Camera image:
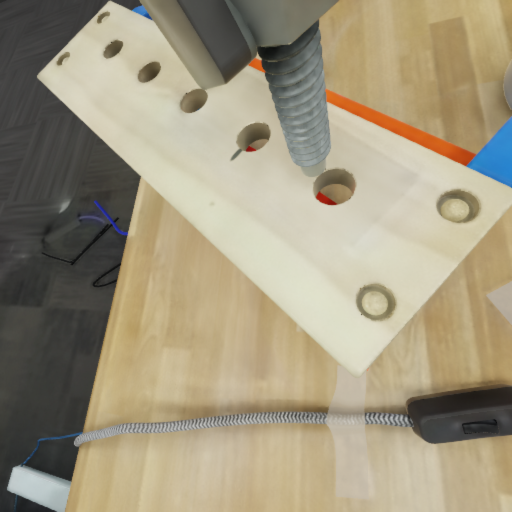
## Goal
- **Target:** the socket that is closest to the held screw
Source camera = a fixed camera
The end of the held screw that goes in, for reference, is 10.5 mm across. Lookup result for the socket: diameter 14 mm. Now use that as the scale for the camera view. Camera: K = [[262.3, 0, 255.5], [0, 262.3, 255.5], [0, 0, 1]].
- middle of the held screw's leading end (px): (313, 167)
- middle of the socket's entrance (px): (333, 186)
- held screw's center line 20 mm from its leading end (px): (302, 113)
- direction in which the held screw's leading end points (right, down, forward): [0.32, 0.31, 0.89]
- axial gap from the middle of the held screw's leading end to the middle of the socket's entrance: 14 mm
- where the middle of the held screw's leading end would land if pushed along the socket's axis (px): (316, 191)
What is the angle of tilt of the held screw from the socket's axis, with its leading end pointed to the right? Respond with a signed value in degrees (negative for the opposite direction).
2
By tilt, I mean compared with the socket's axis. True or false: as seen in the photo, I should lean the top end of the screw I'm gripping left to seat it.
False
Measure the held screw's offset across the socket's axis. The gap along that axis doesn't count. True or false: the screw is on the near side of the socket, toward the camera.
True
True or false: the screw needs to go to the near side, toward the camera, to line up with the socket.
False
